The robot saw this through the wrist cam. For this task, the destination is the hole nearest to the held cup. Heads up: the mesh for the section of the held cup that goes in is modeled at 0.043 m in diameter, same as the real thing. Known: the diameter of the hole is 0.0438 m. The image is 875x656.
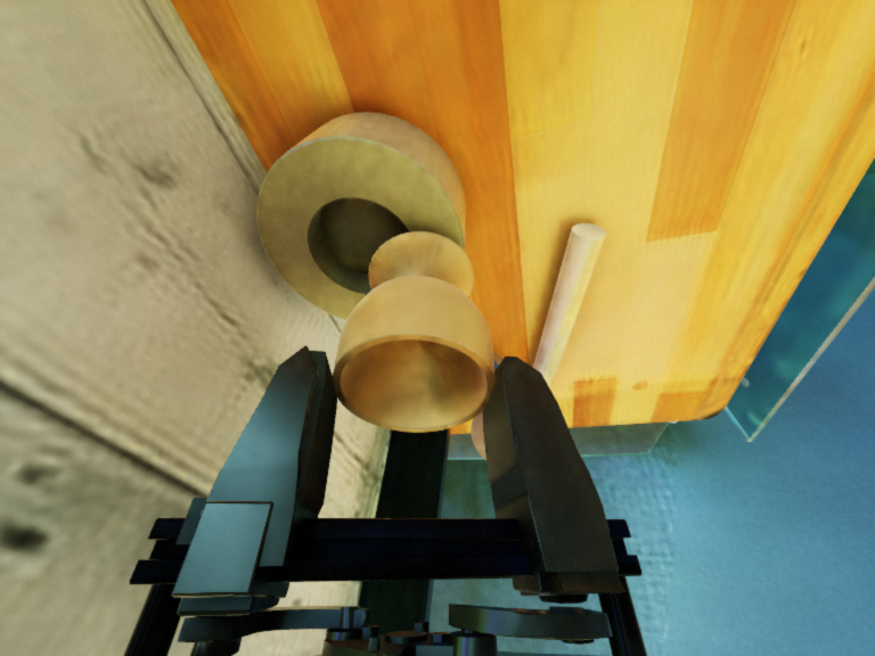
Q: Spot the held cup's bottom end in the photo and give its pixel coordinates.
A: (421, 277)

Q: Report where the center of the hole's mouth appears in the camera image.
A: (362, 251)

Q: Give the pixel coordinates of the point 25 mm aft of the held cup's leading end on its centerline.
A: (419, 316)

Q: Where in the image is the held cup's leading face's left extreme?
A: (371, 262)

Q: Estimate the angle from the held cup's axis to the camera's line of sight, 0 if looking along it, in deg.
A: 34°

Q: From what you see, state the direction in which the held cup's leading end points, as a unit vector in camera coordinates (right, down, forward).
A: [0.00, -0.68, 0.73]

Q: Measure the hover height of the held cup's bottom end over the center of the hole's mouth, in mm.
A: 2.9 mm

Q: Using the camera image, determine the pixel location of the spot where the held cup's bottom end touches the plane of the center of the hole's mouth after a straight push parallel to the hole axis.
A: (422, 273)

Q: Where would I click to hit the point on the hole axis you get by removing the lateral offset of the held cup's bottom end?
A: (360, 255)

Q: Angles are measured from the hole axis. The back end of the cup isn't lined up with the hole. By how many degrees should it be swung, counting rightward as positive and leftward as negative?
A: -4°

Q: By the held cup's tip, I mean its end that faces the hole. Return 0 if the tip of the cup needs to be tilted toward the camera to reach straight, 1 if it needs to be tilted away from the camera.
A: 0

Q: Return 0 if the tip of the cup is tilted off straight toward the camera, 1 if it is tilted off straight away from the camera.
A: 1

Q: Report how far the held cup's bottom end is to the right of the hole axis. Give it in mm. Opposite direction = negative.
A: 26.1

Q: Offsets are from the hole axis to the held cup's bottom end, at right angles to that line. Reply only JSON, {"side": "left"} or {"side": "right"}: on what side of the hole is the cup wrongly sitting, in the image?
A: {"side": "right"}

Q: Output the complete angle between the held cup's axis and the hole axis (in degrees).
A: 4°
